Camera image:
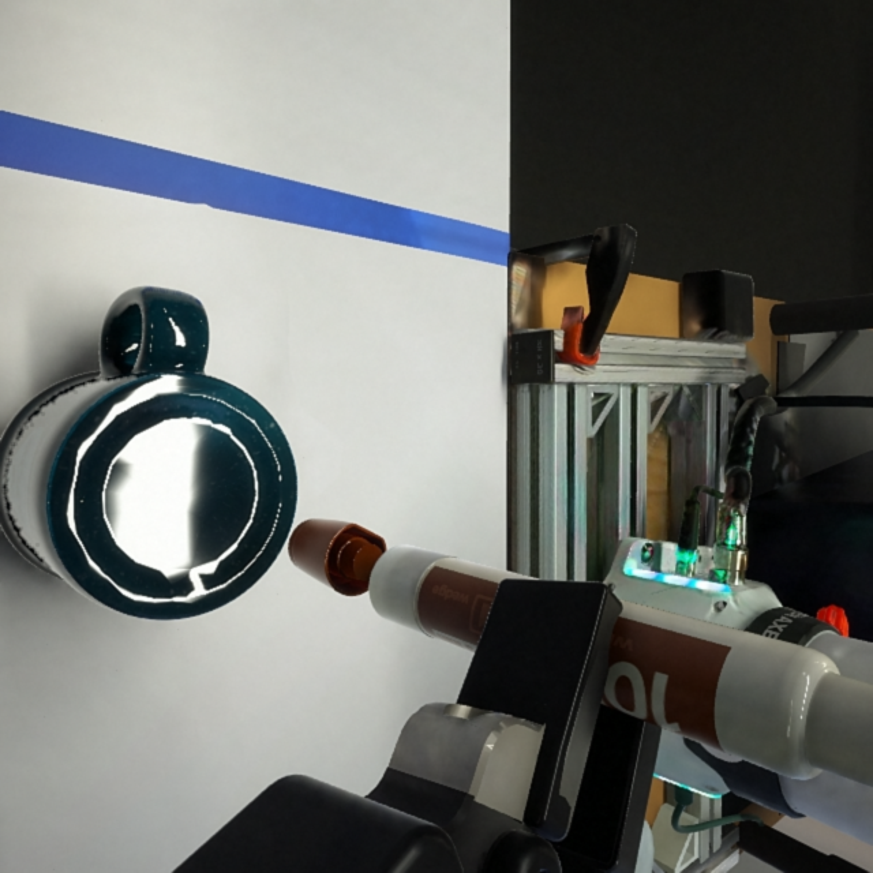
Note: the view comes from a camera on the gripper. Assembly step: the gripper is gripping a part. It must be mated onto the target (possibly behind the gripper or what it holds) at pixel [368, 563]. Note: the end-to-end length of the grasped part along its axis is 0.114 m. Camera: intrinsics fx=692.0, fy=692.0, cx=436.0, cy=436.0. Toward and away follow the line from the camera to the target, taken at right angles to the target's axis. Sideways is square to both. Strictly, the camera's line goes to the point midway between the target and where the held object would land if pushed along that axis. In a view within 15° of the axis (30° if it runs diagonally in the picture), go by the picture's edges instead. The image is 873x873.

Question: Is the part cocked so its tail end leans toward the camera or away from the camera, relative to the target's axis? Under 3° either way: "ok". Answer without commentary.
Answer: ok
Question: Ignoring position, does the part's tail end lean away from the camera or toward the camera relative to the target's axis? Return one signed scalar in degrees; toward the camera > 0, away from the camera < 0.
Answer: -1
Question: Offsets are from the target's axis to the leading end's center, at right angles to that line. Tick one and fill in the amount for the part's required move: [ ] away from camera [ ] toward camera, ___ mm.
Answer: Toward camera, 2 mm
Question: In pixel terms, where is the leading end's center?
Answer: [399, 582]
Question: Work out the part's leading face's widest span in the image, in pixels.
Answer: 78 px
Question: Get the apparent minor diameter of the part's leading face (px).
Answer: 58 px
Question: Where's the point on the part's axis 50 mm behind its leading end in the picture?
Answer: [570, 637]
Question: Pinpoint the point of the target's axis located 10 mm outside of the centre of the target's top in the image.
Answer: [392, 570]
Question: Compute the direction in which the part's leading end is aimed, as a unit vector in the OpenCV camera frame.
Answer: [-0.65, -0.04, 0.76]
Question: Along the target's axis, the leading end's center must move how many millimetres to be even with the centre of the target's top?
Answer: 11 mm
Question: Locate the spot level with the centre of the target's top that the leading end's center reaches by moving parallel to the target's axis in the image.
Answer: [371, 573]
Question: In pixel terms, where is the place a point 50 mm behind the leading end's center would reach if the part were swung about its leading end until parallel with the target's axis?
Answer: [567, 638]
